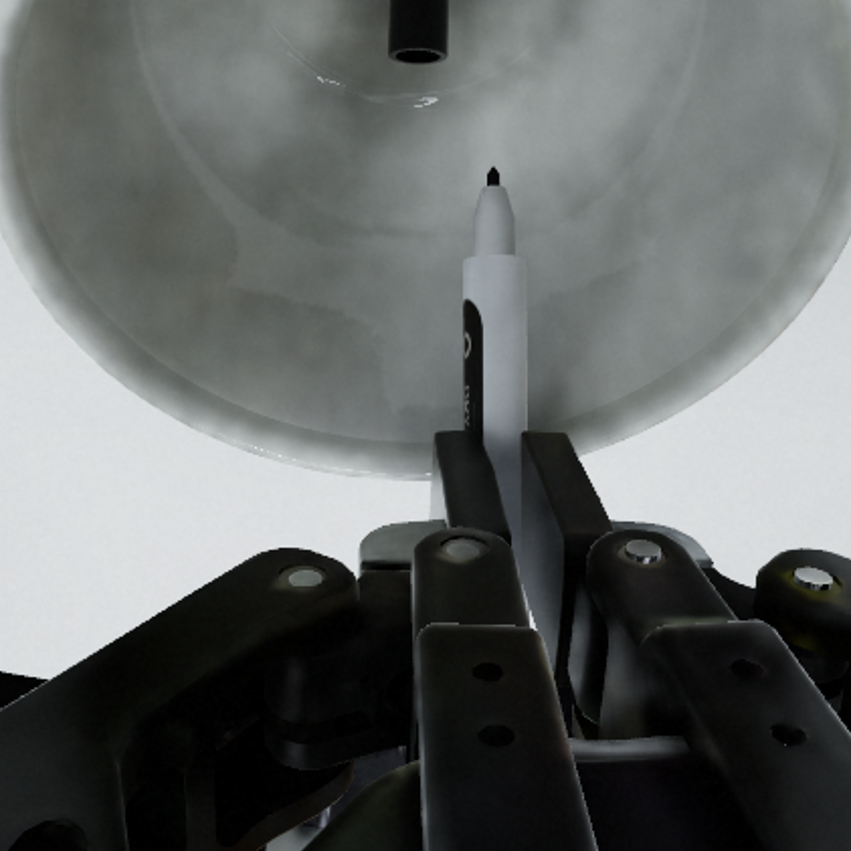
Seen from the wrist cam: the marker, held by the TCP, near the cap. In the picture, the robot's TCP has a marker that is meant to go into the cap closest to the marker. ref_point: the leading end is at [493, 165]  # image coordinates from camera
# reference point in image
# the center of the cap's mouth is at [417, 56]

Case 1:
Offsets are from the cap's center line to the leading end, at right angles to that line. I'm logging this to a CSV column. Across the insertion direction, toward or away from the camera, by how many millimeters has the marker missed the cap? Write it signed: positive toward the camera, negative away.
3.6
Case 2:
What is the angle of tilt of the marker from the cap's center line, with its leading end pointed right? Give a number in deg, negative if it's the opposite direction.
-1.3
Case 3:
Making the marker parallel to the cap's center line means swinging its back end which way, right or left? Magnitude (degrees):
1.3° left
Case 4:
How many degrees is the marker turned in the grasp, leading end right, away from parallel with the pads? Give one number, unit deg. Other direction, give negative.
+0.1
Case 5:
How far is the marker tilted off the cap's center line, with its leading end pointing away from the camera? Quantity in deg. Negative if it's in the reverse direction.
+6.7
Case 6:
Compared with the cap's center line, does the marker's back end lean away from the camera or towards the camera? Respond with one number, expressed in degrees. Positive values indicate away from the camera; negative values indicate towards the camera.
-6.7
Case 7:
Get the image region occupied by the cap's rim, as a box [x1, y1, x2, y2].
[395, 50, 439, 63]
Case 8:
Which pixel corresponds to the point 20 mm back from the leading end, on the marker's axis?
[494, 286]
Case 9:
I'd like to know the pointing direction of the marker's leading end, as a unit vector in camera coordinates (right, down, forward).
[0.00, -0.99, 0.14]
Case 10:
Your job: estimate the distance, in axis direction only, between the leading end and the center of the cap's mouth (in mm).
18.6
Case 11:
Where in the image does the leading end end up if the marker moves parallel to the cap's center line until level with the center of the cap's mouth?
[495, 51]
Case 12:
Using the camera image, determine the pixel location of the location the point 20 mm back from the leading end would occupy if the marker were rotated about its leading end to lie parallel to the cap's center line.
[490, 288]
